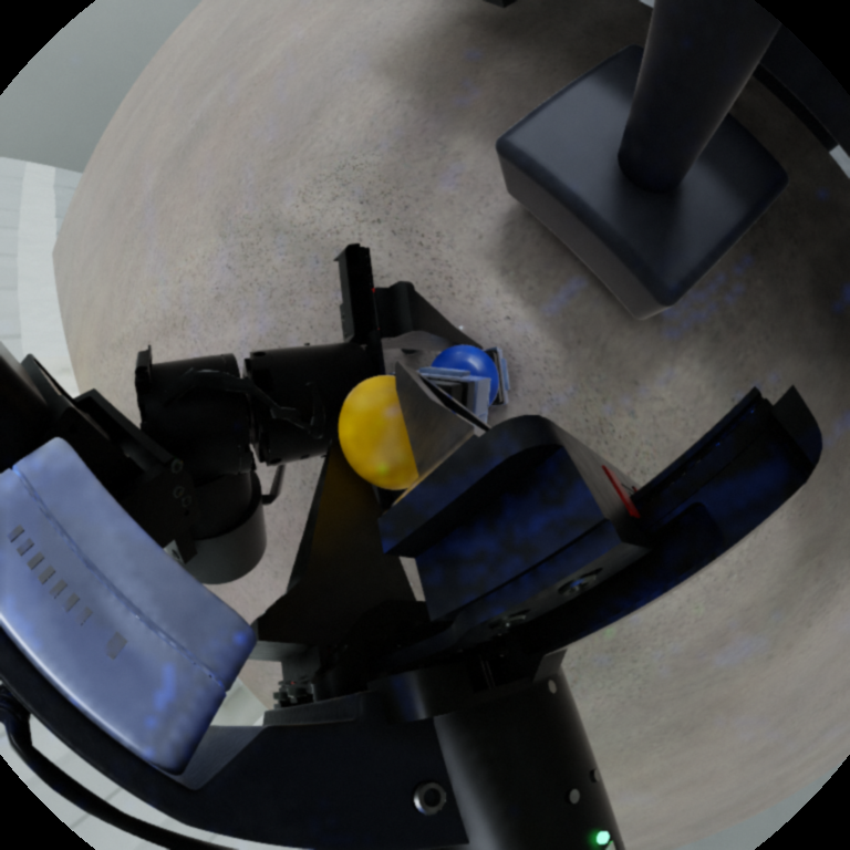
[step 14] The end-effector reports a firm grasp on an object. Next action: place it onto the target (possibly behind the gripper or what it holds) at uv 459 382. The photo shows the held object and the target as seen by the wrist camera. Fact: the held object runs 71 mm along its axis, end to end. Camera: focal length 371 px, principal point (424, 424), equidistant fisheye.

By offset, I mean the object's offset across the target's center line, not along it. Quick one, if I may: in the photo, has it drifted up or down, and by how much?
Down, 13 mm

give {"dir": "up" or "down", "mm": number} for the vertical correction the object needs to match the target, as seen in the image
{"dir": "up", "mm": 13}

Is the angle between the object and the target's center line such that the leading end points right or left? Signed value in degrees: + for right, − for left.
+7

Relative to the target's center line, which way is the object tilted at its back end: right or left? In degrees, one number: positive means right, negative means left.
-7

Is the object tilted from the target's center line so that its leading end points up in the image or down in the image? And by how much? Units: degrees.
Up, 2°

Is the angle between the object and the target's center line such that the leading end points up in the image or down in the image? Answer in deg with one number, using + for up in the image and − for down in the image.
+2
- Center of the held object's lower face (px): (450, 409)
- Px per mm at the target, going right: 1.8
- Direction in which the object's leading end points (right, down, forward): [0.43, -0.18, 0.89]

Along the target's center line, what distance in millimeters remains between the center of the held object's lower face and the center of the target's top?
Unclear from nearly end-on: roughly 8 to 29 mm. A side view would settle it.
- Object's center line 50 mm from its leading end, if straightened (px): (417, 424)
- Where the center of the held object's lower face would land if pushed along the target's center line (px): (457, 406)
